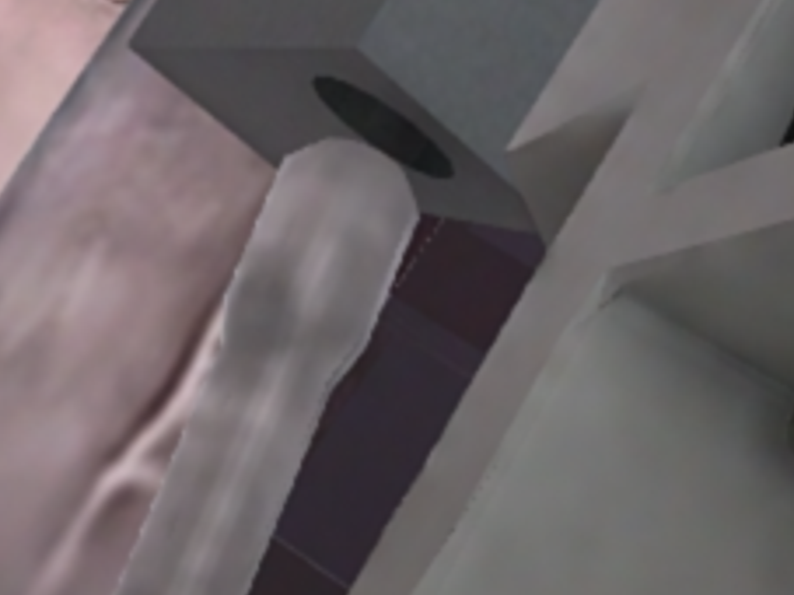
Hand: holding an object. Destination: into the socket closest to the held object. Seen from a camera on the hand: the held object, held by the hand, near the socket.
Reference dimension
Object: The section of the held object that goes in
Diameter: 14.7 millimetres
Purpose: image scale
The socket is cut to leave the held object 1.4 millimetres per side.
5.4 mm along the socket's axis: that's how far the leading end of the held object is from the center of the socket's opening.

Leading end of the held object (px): (360, 166)
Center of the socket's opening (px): (383, 128)
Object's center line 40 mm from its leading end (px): (210, 522)
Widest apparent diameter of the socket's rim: 170 px
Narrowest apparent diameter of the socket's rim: 41 px
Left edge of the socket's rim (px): (312, 78)
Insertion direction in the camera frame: [0.56, -0.82, -0.07]
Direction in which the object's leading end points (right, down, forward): [0.38, -0.91, 0.15]
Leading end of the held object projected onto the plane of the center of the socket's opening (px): (390, 121)
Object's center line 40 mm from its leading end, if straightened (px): (138, 494)
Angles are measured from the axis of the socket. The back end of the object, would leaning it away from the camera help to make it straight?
Yes
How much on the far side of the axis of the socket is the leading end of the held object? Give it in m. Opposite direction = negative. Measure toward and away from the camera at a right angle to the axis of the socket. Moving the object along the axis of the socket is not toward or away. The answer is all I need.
-0.004
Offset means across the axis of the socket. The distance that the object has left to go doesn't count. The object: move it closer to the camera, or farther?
Farther
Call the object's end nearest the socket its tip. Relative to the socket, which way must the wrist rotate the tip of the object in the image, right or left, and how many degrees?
Right, 11 degrees
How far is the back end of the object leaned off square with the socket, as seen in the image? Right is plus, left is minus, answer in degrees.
11°
